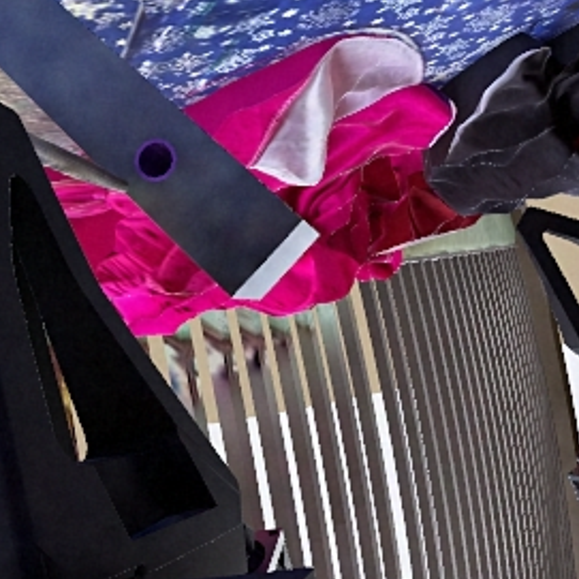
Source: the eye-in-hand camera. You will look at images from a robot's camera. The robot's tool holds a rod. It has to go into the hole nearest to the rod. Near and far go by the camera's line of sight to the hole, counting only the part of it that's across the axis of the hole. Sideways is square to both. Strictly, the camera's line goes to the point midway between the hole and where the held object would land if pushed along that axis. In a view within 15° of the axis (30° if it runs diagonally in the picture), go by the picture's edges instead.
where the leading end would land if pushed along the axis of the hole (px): (125, 187)
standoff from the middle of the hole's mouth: 0.2 mm
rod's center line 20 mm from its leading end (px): (83, 169)
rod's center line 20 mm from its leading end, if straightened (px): (93, 172)
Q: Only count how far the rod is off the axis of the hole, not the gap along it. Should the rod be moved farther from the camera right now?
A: No
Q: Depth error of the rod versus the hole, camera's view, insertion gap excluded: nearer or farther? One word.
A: farther
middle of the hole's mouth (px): (155, 160)
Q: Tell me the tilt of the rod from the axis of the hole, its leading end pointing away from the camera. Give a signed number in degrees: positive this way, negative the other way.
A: -6
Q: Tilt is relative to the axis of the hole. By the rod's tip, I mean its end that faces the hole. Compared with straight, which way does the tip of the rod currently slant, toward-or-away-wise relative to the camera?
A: Toward the camera
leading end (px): (125, 187)
